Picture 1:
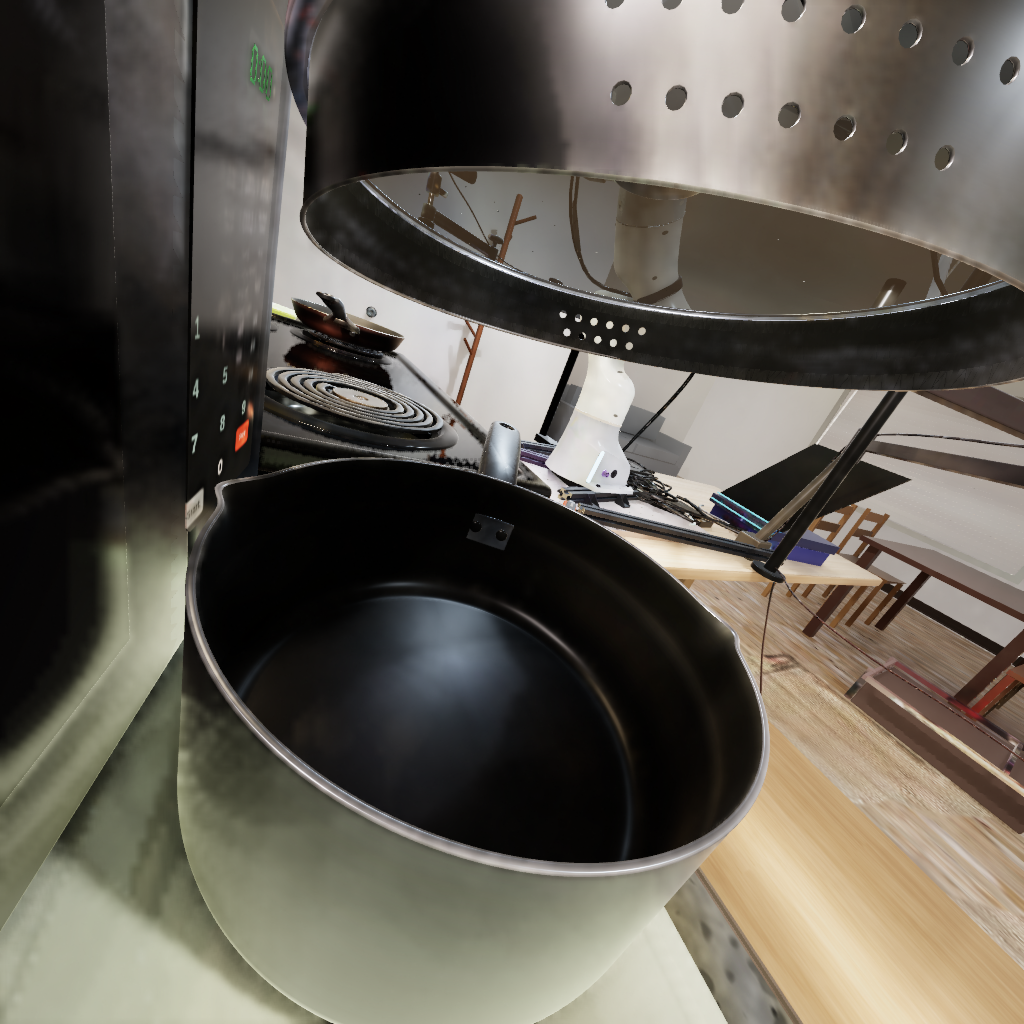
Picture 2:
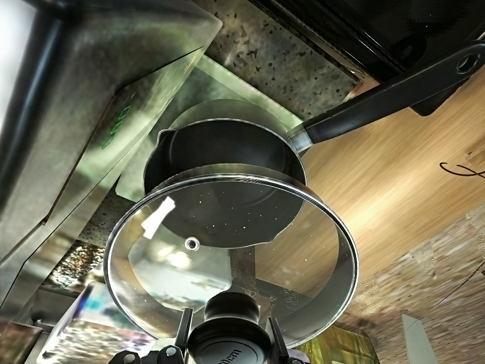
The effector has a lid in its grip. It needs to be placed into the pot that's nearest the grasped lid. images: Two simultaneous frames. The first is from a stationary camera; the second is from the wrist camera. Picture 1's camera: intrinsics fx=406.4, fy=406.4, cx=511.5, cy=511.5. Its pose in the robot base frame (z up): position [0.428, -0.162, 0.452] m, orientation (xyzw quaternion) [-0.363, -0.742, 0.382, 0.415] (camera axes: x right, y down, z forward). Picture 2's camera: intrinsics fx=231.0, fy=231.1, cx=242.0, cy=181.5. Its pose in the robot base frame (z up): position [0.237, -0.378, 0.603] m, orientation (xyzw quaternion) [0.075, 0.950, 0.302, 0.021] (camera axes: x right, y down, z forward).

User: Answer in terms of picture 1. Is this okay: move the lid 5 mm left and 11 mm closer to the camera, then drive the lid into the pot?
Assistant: No. Swing the lid's rear end 8° right and 3° closer to the camera, pivoting on its leading end. Then make that move, and guide it straight in.
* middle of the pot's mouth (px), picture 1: (508, 565)
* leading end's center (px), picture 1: (621, 331)
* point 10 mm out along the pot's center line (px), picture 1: (516, 545)
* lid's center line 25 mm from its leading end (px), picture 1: (643, 251)
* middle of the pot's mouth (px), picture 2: (226, 195)
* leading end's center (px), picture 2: (233, 260)
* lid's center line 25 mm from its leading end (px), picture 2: (233, 282)
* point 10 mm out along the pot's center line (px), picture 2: (226, 201)
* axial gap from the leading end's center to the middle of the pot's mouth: 96 mm
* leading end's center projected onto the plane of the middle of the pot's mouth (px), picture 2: (235, 196)
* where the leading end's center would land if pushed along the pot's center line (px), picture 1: (524, 559)
